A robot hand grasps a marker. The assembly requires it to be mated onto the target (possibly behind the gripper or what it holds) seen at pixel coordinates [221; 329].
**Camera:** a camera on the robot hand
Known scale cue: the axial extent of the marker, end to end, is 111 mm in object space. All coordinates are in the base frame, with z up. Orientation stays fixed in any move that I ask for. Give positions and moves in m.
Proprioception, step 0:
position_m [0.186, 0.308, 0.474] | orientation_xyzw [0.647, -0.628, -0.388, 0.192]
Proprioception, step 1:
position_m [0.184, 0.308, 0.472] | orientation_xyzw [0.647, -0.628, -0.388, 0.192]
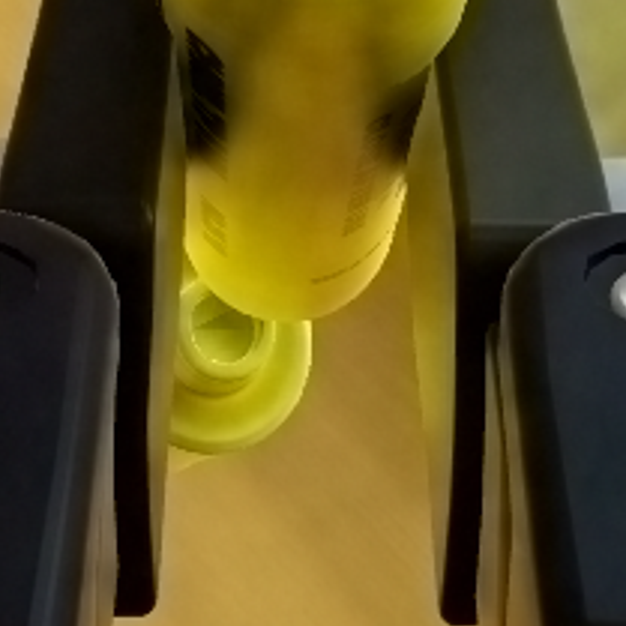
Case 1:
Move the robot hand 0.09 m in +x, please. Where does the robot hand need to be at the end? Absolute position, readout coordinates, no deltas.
[0.274, 0.308, 0.472]
